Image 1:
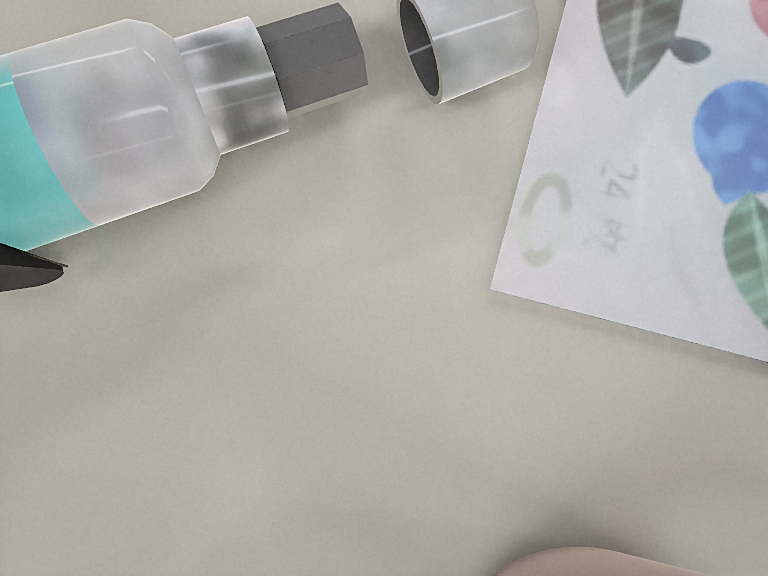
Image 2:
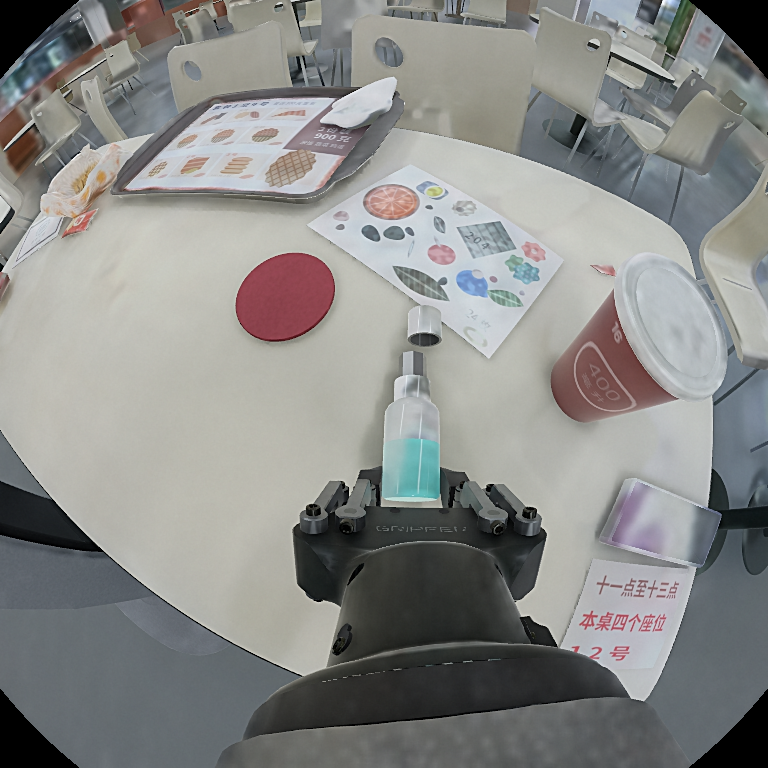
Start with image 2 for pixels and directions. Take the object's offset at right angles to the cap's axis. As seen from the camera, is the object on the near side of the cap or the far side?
far

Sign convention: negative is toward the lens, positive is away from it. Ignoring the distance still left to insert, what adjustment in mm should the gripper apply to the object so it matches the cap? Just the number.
-2.7

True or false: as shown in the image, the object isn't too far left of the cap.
False

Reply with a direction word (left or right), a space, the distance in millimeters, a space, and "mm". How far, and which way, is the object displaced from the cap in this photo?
left 8.7 mm

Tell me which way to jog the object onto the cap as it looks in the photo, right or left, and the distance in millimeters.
Right, 8.7 millimeters

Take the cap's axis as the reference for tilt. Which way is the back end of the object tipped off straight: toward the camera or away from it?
The back end is tipped toward the camera.
